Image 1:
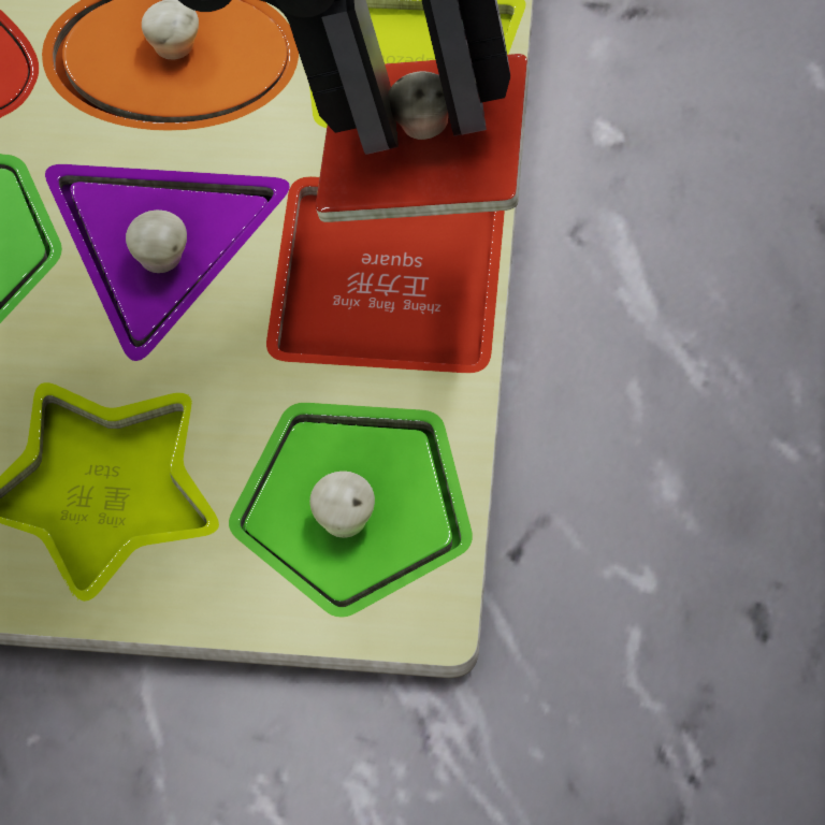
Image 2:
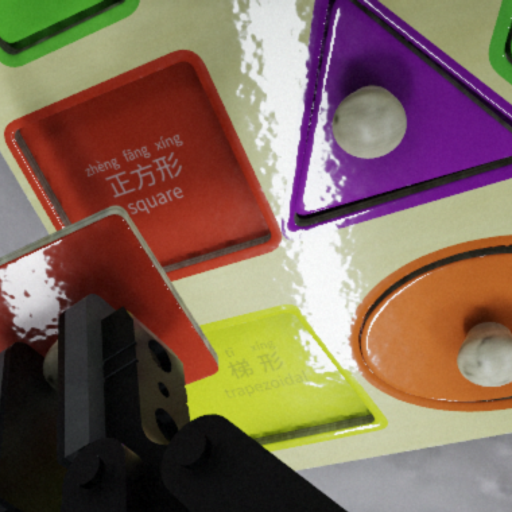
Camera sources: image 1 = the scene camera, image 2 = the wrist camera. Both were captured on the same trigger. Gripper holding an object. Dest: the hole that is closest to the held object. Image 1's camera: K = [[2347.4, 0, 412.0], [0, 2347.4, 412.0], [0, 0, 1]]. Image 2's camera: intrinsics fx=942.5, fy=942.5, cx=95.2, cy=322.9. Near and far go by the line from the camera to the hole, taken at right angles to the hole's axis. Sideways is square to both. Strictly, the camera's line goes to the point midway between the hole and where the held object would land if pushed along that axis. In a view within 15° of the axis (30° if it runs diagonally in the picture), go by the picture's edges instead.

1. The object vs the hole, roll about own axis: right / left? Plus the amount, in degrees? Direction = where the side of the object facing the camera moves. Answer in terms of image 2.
1° left

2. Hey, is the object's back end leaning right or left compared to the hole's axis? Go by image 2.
Right
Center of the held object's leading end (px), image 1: (425, 142)
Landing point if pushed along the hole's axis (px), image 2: (126, 231)
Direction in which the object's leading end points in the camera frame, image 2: [0.07, -0.61, 0.79]
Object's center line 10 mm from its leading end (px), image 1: (416, 108)
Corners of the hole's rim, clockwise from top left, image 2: (9, 132), (189, 56), (275, 241), (101, 293)

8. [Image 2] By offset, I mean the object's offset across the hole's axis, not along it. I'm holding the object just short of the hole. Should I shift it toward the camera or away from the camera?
I should shift it toward the camera.
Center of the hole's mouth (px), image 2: (141, 186)
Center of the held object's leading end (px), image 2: (79, 325)
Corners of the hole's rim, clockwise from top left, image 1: (299, 184), (496, 196), (480, 365), (275, 352)
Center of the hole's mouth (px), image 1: (387, 272)
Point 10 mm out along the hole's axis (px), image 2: (130, 208)
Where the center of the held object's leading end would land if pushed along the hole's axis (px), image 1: (430, 241)
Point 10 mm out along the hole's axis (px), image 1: (385, 247)

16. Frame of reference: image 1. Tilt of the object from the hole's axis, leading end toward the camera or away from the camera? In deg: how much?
8° toward

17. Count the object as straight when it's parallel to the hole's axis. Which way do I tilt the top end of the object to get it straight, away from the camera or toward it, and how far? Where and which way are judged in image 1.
Toward the camera, 8 degrees

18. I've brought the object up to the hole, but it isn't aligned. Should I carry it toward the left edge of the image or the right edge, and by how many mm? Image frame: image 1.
The left edge, 9.7 mm

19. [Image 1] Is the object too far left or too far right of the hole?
right
